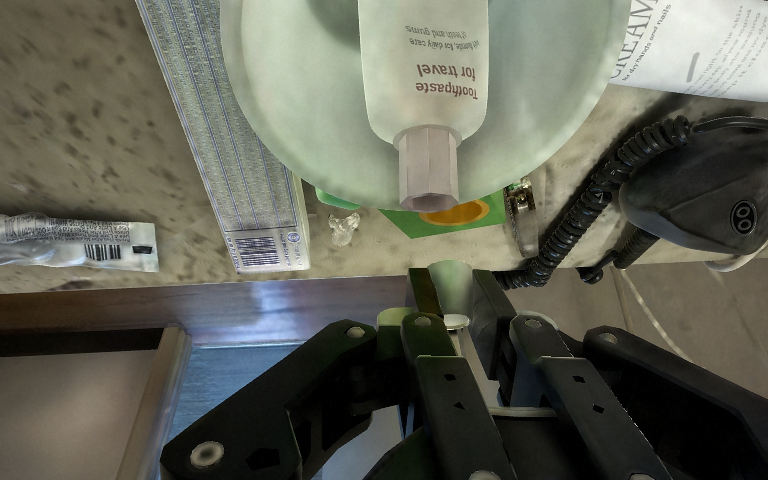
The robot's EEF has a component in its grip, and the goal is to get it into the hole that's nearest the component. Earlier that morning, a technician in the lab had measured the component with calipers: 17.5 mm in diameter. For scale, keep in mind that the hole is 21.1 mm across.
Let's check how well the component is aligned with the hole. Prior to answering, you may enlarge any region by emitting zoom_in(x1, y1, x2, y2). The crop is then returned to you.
zoom_in(330, 170, 540, 380)
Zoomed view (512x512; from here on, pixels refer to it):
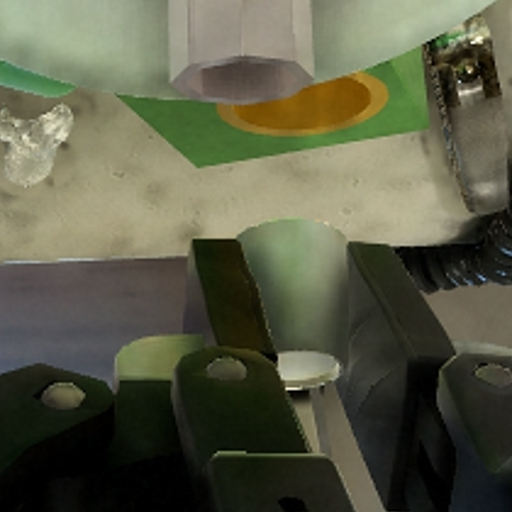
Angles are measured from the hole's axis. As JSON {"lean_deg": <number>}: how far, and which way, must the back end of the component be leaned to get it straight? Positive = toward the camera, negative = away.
{"lean_deg": -12}
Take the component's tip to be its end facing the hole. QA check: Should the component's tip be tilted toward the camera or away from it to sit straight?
The tip should be tilted 12° toward the camera.
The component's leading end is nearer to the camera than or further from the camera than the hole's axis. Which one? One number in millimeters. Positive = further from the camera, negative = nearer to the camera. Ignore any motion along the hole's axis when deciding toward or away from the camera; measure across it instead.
0.5
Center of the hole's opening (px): (301, 103)
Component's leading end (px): (288, 246)
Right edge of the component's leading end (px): (348, 242)
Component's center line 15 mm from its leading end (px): (294, 339)
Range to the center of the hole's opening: 18.0 cm
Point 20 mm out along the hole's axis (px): (310, 227)
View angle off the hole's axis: 66 degrees
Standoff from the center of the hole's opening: 22.6 mm
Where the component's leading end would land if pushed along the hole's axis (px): (279, 106)
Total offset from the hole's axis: 3.4 mm
